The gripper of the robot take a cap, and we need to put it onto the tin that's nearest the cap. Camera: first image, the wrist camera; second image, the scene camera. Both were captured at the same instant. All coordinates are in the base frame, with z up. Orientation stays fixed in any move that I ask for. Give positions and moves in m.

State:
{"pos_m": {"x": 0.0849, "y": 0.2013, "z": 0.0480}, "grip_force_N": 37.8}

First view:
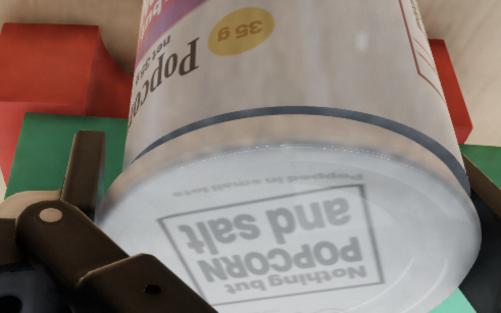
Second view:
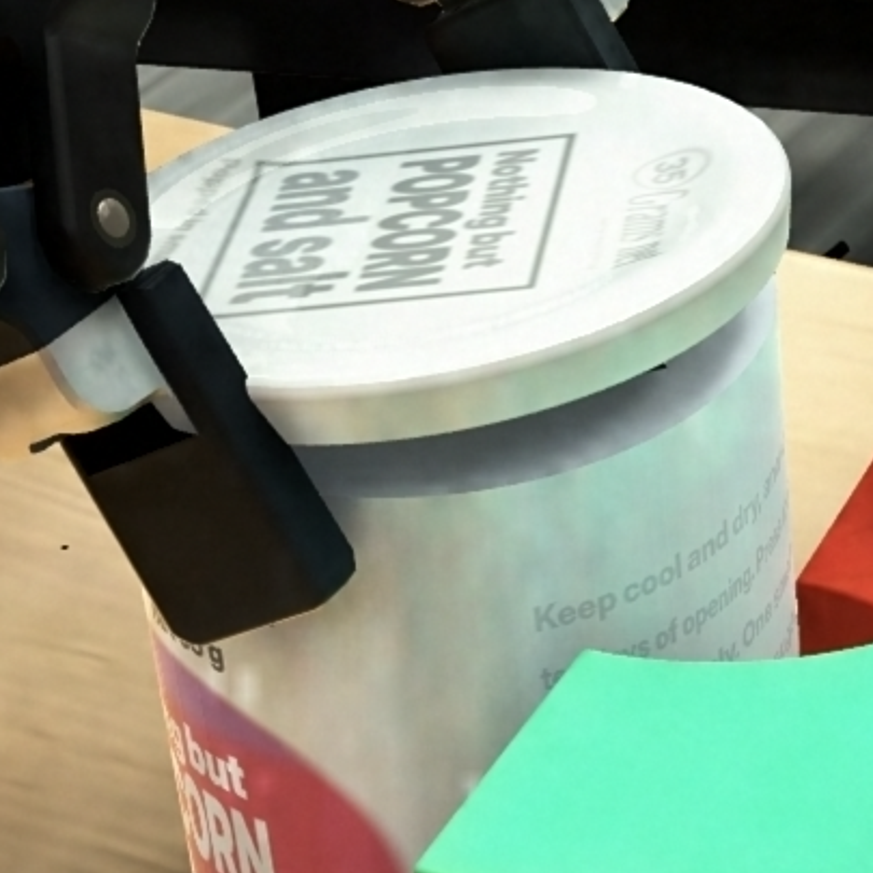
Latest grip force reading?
37.8 N

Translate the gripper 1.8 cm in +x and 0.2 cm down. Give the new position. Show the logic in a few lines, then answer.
Now at {"x": 0.0849, "y": 0.2013, "z": 0.0480}
Move by {"x": 0.0180, "y": 0.0000, "z": -0.0020}
x: 0.0849 + 0.0180 = 0.1029
y: 0.2013 + 0.0000 = 0.2013
z: 0.0480 - 0.0020 = 0.0460
=> {"x": 0.1029, "y": 0.2013, "z": 0.0460}

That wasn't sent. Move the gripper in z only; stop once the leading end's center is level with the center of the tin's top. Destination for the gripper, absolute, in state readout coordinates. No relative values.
{"x": 0.0849, "y": 0.2013, "z": 0.0420}
